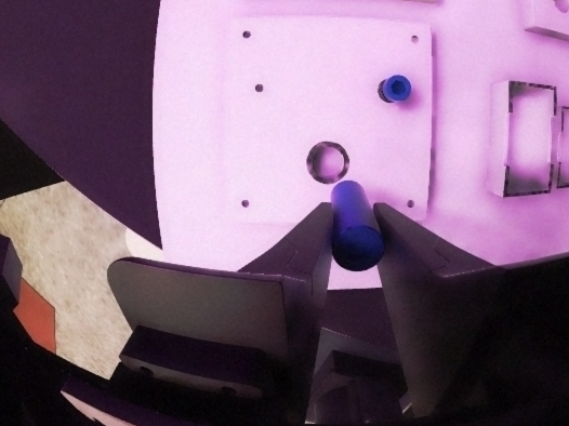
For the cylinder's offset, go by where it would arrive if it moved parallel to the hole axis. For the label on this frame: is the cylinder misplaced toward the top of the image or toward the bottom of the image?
Bottom

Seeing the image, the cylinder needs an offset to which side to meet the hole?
The left

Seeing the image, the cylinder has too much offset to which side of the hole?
The right

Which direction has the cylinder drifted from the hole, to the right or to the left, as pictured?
It has drifted to the right.

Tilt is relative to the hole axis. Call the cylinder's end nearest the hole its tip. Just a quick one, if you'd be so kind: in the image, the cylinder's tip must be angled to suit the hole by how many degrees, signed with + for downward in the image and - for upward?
+3.5°

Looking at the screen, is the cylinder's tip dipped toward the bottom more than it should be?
No

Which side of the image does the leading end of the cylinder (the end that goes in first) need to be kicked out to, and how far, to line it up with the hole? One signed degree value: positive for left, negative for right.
2.5°
